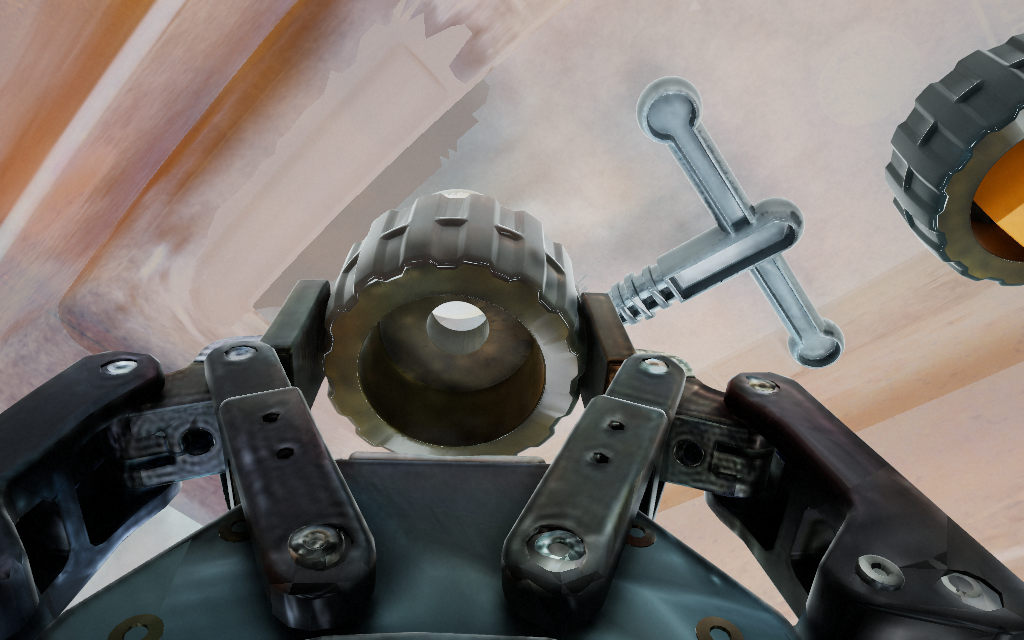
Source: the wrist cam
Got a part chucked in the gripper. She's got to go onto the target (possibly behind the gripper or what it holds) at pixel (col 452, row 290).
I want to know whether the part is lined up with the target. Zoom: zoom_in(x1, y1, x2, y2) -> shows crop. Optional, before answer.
zoom_in(230, 100, 600, 470)
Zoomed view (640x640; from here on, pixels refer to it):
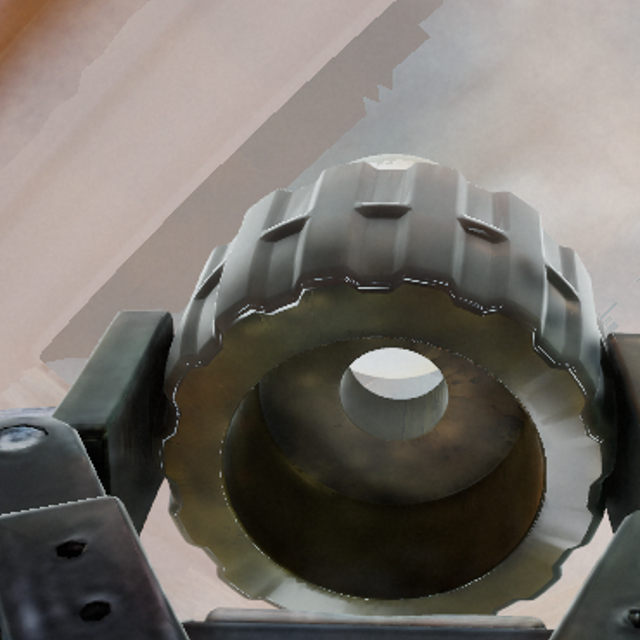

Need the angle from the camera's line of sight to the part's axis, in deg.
30.2°

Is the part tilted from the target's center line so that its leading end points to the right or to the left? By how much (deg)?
Left, 0.4°

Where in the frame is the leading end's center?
(399, 352)

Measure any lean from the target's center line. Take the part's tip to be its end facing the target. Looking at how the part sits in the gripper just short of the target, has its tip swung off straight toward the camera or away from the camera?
Its tip has swung 6.1° away from the camera.

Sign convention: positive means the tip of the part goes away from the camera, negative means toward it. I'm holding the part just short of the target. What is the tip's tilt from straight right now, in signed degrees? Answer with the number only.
6.1

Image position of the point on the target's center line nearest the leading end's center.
(381, 351)

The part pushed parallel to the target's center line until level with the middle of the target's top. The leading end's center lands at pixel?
(402, 331)

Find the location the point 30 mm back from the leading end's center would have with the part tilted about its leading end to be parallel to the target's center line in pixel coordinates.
(380, 489)

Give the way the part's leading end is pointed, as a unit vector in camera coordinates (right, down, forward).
[0.00, -0.52, 0.85]

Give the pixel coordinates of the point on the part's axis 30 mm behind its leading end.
(384, 470)

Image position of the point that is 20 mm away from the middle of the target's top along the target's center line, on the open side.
(372, 411)

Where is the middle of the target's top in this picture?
(385, 329)

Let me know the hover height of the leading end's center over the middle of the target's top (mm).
5.6 mm

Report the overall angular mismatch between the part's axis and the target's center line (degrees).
6.1°
